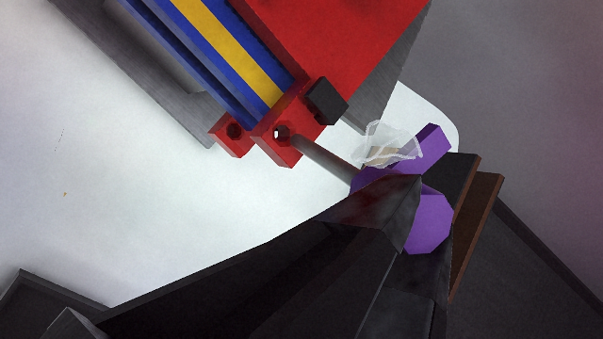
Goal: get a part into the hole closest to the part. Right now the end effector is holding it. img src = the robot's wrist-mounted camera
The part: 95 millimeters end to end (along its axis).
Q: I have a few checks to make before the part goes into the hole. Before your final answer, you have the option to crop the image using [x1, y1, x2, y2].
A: [260, 80, 360, 180]
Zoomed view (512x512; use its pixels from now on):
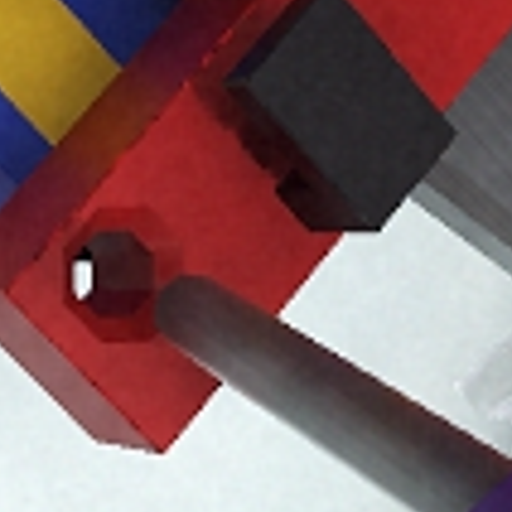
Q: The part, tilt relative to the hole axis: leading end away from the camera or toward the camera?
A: away
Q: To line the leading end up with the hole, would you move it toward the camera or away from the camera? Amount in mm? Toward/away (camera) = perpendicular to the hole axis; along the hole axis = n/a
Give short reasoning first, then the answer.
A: Leading end at (168, 297), hole at (125, 274)
Gap along the axis ≈ 0.6 mm
Pushed straight in, it lands at (165, 296)
Its miss has a component of 41.7 px away from the camera
Scale that way ≈ 10.53 px/mm
Offset = 41.7 / 10.53 = 4.0 mm
Final answer: toward, 4.0 mm
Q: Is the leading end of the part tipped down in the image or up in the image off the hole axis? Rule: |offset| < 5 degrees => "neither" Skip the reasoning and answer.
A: up
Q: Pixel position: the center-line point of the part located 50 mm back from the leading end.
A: (432, 469)
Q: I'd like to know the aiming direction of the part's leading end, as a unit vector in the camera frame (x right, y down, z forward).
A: [-0.36, -0.29, 0.89]
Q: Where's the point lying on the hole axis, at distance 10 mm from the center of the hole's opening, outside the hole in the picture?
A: (181, 277)
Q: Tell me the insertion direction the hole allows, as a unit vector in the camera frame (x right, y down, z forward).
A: [-0.49, -0.09, 0.87]
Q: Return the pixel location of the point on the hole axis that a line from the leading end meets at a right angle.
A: (128, 274)
